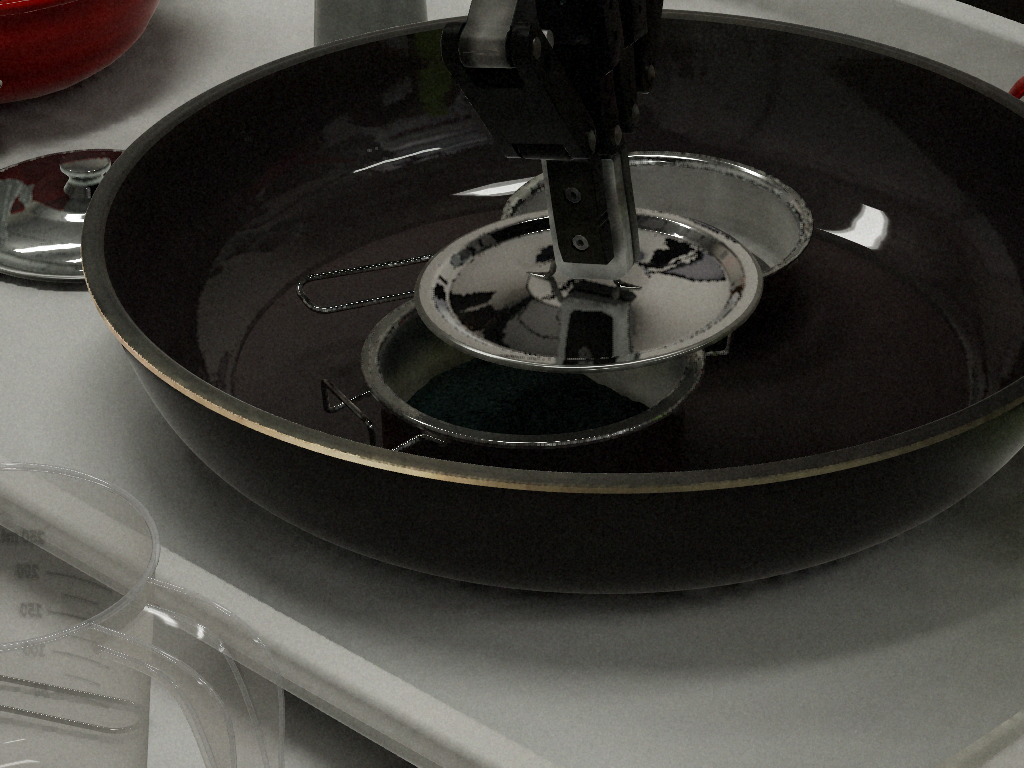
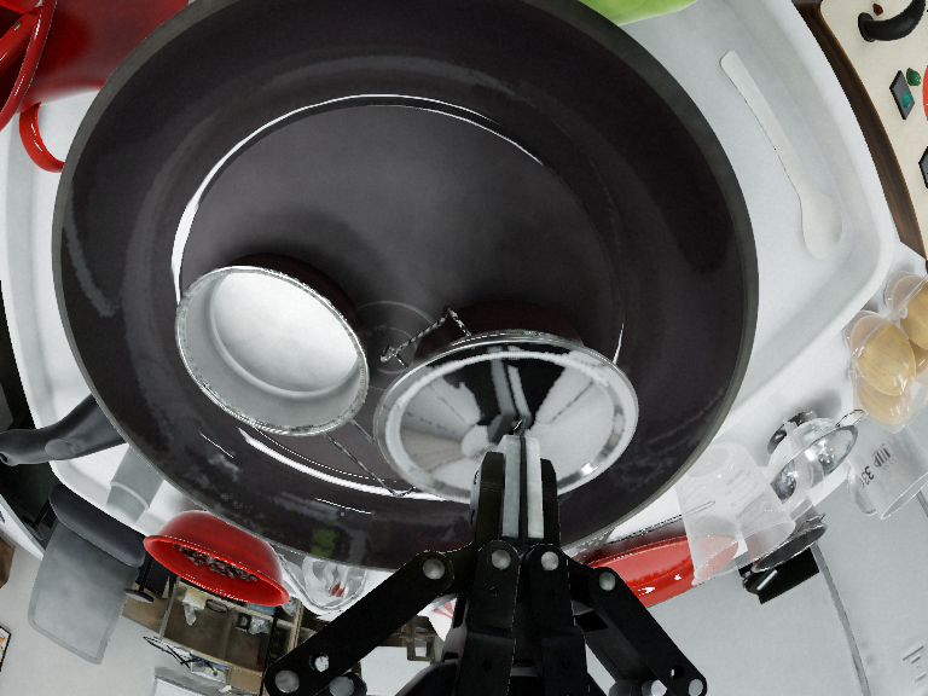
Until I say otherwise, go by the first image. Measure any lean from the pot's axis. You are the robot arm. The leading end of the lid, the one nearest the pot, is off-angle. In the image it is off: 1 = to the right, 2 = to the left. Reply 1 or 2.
1

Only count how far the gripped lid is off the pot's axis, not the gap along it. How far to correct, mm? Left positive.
16.0 mm

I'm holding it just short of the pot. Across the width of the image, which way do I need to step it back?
To the left.

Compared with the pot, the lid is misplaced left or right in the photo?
Right
